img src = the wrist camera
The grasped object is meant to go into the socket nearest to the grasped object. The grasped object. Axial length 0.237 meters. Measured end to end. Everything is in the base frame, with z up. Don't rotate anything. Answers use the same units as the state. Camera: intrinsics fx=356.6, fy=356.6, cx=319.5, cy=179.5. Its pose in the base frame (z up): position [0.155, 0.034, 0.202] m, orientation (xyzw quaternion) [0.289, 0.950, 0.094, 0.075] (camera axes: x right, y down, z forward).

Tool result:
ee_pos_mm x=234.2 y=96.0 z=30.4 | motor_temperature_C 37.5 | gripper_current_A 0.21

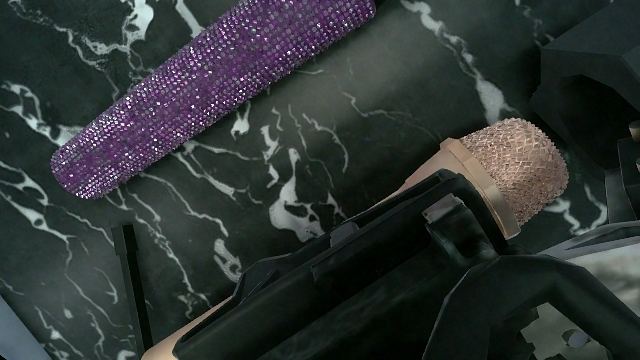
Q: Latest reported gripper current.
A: 0.21 A
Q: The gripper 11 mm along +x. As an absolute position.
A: x=245.2 y=96.0 z=30.4
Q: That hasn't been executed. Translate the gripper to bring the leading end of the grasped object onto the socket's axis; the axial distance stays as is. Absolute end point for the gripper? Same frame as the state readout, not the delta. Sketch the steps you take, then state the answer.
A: Now at x=234.2 y=96.0 z=30.4
Move by x=0.0 y=1.7 z=10.7
x: 234.2 + 0.0 = 234.2
y: 96.0 + 1.7 = 97.7
z: 30.4 + 10.7 = 41.1
Final answer: x=234.2 y=97.7 z=41.1
